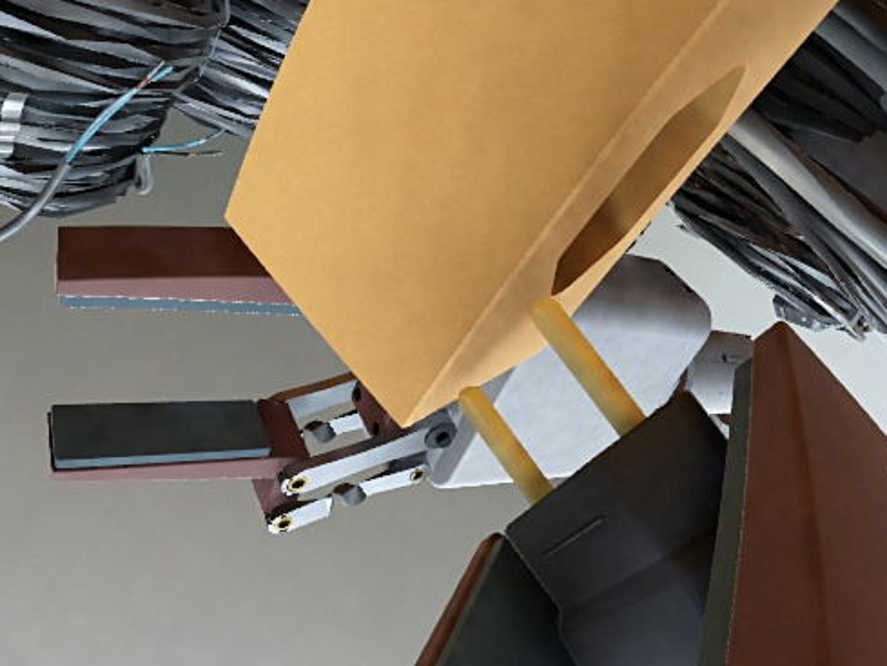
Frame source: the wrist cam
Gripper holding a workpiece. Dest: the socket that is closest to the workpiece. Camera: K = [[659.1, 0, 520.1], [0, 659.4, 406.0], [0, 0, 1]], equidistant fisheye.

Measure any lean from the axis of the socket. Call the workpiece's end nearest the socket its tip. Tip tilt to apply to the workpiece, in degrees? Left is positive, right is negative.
+6°
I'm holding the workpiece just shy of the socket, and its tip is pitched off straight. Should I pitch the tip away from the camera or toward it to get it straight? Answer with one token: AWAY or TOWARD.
TOWARD
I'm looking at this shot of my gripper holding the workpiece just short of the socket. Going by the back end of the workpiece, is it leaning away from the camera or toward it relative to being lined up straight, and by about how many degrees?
Toward the camera, 3°
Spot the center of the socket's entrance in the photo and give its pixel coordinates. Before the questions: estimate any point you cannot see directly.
(643, 186)
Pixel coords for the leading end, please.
(497, 349)
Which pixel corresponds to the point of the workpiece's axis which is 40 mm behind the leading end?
(689, 607)
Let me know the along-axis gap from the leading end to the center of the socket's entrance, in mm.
2.3 mm
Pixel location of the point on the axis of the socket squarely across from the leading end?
(656, 198)
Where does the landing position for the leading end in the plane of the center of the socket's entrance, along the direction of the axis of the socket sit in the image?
(485, 336)
